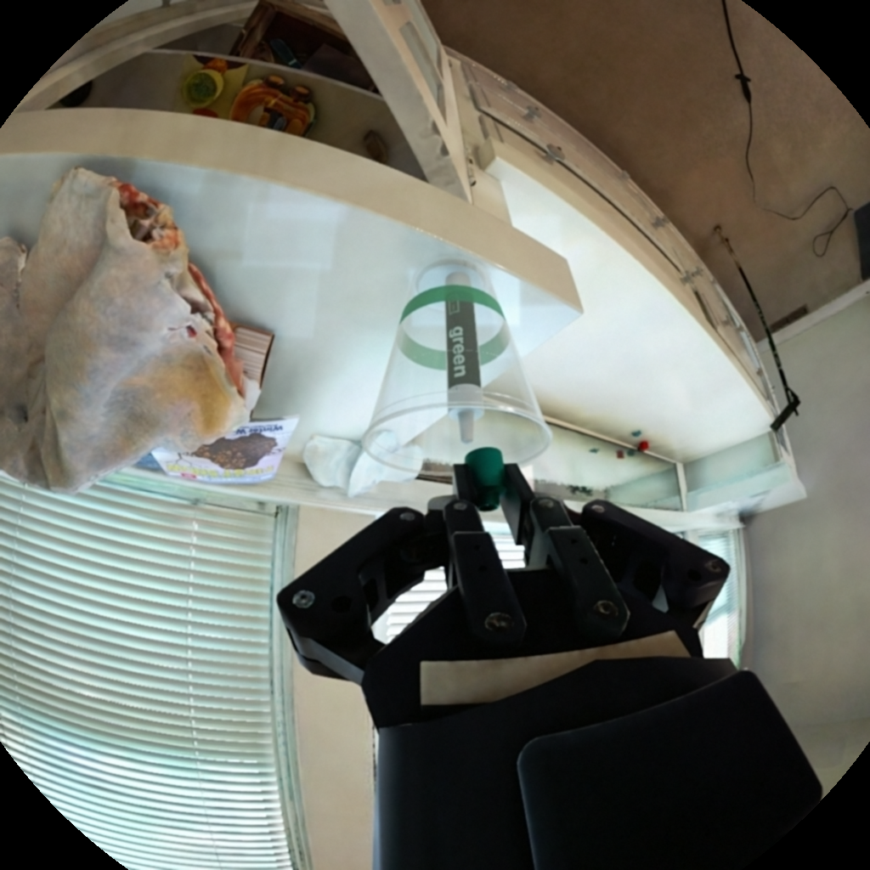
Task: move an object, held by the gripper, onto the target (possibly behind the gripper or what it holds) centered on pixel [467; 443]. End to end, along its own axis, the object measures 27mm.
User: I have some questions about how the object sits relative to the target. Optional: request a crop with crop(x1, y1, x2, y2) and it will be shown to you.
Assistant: crop(430, 420, 540, 530)
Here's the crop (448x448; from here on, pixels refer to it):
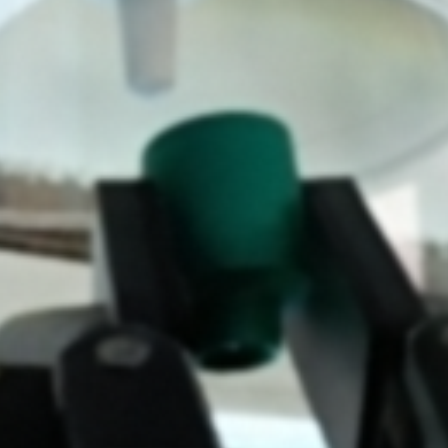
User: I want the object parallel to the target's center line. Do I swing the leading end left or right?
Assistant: Right
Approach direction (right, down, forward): [-0.01, -0.92, 0.39]
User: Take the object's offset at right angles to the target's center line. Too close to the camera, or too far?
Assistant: Too far.
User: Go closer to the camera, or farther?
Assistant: Closer.
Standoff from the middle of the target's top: 4.6 mm
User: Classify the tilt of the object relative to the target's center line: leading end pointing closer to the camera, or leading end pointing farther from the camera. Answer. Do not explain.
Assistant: Farther
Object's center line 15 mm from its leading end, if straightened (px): (221, 267)
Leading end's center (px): (215, 144)
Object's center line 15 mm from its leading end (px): (226, 259)
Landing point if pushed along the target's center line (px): (213, 108)
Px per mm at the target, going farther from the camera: 3.1
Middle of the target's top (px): (151, 97)
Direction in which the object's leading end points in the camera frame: [-0.02, -0.84, 0.55]
